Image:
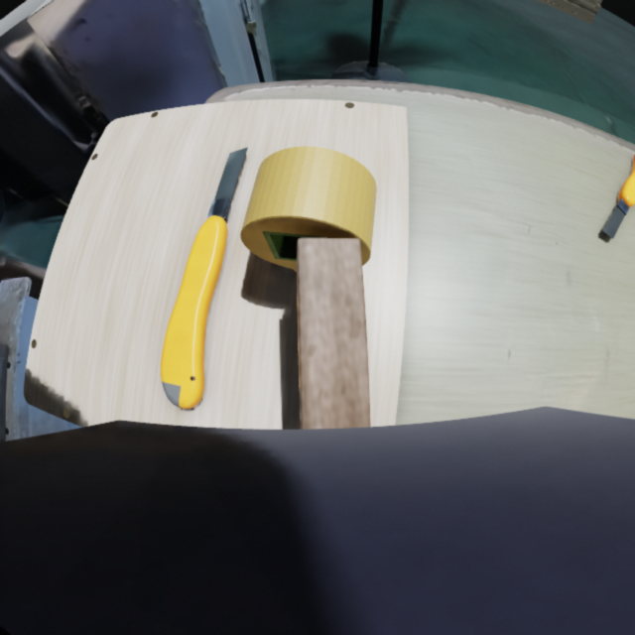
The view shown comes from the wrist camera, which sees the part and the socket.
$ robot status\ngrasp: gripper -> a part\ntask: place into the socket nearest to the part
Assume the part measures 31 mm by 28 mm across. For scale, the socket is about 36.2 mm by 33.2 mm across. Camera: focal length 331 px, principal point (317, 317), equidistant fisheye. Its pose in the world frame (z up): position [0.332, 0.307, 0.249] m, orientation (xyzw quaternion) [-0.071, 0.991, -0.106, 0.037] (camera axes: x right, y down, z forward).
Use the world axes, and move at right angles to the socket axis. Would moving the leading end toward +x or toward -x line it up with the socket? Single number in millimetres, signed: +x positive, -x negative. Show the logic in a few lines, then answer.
Move to the right ≈ -11.7 mm, along [-0.99, 0.00, -0.13]
Move further from the camera ≈ 19.8 mm, along [0.13, 0.00, -0.99]
x: -11.7 × -0.99 + 19.8 × 0.13 = 14.2 mm
Answer: 14.2

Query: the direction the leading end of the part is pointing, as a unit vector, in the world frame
[0.18, -0.98, 0.03]

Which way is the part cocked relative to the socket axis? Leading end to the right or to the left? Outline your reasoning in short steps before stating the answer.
Leading end at (326, 248)
50 mm back along its center line: (330, 343)
If it were straight, that would be at (311, 342)
The difference has a component of 18.5 px to the right
At about 2.05 px/mm, that's 18.5 / 2.05 = 9.0 mm
Its back end leans asin(9.0 / 50) = 10° that way, so its leading end points to the left
Answer: left

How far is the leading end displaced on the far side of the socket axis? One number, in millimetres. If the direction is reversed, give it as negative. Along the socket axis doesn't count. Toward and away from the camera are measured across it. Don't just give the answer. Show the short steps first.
Leading end at (326, 248), socket at (304, 249)
Gap along the axis ≈ 5.7 mm
Pushed straight in, it lands at (327, 238)
Its miss has a component of 14.5 px nearer to the camera
Scale that way ≈ 0.73 px/mm
Offset = 14.5 / 0.73 = 19.9 mm
Answer: -19.9

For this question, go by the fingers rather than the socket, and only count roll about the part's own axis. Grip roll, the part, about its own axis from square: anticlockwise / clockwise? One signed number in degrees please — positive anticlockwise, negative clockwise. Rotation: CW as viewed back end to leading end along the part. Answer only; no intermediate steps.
-8

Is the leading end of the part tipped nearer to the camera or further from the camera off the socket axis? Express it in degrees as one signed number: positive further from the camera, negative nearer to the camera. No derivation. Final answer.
0

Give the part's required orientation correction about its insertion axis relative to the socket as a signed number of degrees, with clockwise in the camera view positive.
-8°

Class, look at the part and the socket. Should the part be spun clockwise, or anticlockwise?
anticlockwise

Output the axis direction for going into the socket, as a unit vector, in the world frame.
[0.00, -1.00, 0.00]
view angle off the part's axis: 67 deg
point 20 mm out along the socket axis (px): (299, 281)
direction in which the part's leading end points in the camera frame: [-0.03, -0.98, 0.19]
